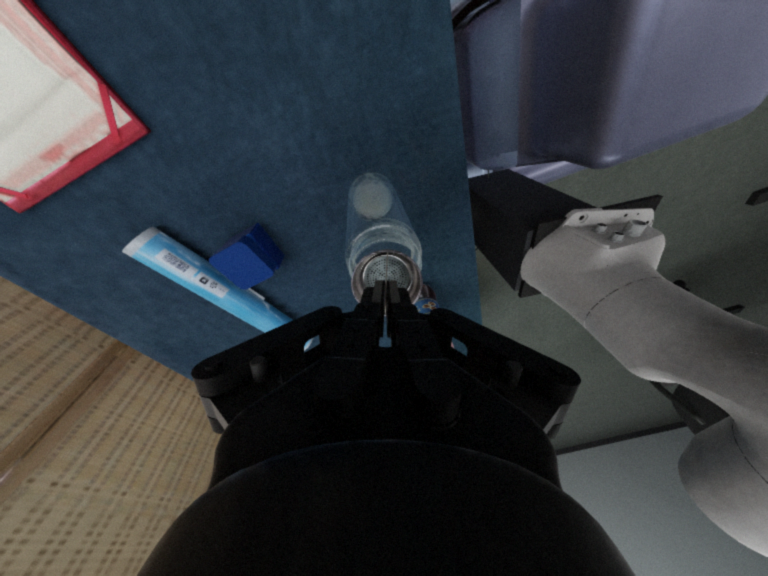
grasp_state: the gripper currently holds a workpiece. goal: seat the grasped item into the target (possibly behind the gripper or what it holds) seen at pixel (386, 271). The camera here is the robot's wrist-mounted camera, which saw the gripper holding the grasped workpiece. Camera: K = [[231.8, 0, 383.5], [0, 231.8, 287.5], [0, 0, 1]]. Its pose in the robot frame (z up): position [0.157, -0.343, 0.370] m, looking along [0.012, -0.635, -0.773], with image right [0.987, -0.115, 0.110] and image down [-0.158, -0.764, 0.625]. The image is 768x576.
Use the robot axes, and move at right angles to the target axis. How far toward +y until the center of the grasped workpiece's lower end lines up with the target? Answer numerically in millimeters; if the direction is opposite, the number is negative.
0
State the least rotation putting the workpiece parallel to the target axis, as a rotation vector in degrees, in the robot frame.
[17, 4, 0]
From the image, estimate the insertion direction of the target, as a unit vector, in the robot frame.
[0.00, 0.00, -1.00]
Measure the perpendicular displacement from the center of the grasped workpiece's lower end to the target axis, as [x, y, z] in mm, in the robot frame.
[0.9, -0.1, 0.0]
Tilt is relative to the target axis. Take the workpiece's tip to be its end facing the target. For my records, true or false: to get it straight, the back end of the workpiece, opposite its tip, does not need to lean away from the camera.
False
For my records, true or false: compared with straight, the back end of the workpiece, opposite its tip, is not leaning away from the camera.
True
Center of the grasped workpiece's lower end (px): (386, 278)
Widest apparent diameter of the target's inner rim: 64 px
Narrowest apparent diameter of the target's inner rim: 52 px
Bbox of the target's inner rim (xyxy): [353, 242, 417, 295]
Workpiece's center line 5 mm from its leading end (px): (386, 280)
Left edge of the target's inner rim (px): (354, 277)
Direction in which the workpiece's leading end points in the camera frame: [0.00, -0.38, 0.92]
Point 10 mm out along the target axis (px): (387, 278)
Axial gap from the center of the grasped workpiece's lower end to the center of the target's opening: 9 mm
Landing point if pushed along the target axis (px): (385, 271)
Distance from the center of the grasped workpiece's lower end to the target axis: 1 mm
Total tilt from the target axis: 17.6 deg
